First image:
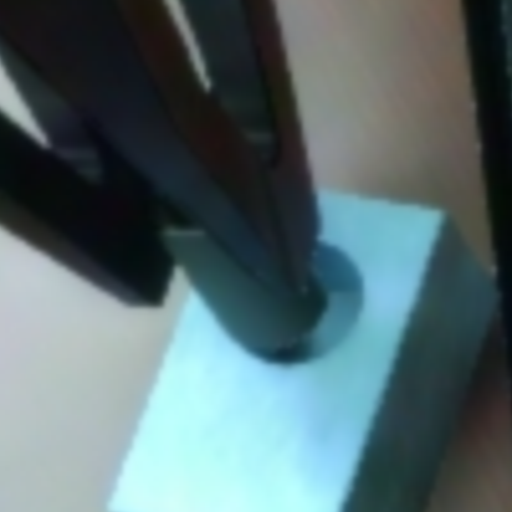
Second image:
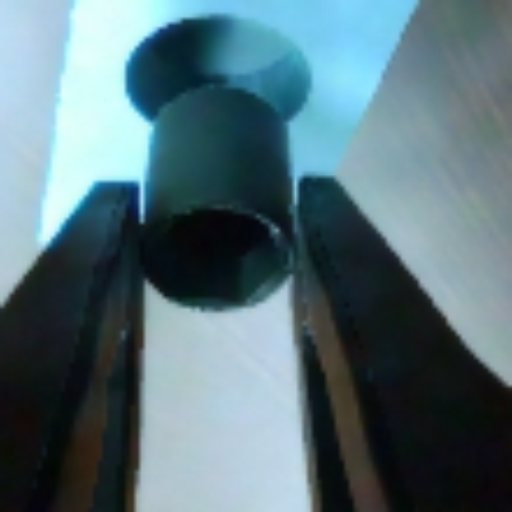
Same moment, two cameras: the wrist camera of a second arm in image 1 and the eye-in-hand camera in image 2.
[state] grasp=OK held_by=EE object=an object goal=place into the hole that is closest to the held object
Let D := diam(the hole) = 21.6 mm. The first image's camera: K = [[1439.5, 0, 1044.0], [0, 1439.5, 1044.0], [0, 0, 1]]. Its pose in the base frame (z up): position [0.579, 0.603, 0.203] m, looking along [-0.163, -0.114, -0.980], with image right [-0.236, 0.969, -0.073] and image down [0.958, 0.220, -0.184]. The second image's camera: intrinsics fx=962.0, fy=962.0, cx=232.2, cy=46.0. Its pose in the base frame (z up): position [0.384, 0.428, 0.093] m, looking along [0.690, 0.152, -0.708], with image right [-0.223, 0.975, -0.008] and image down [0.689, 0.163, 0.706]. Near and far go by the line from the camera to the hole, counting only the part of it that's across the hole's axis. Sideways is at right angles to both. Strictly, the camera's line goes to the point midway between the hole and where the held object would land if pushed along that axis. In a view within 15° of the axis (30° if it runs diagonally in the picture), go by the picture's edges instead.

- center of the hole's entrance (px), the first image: [295, 302]
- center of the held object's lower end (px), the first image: [277, 312]
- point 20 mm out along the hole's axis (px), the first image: [211, 202]
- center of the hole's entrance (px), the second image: [218, 83]
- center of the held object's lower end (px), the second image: [220, 140]
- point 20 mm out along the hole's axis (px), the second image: [214, 230]
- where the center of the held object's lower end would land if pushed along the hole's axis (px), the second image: [220, 112]
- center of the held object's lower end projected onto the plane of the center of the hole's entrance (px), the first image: [294, 331]
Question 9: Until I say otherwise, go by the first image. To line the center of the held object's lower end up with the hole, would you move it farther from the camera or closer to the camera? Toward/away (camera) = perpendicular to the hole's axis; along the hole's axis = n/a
farther
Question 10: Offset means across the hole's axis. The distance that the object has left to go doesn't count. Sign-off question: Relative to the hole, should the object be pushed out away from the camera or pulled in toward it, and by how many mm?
Out away from the camera, 4.0 mm
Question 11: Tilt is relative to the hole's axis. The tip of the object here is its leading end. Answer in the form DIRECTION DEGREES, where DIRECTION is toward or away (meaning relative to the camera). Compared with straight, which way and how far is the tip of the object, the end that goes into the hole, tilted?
toward 9
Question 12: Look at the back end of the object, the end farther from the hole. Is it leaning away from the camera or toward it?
Away
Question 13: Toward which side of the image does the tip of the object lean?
Left
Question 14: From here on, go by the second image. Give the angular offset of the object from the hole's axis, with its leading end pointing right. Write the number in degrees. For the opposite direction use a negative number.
0
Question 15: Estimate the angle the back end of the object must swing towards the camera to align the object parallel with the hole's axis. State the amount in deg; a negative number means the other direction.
-13
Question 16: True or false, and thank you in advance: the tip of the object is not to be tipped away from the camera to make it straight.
True
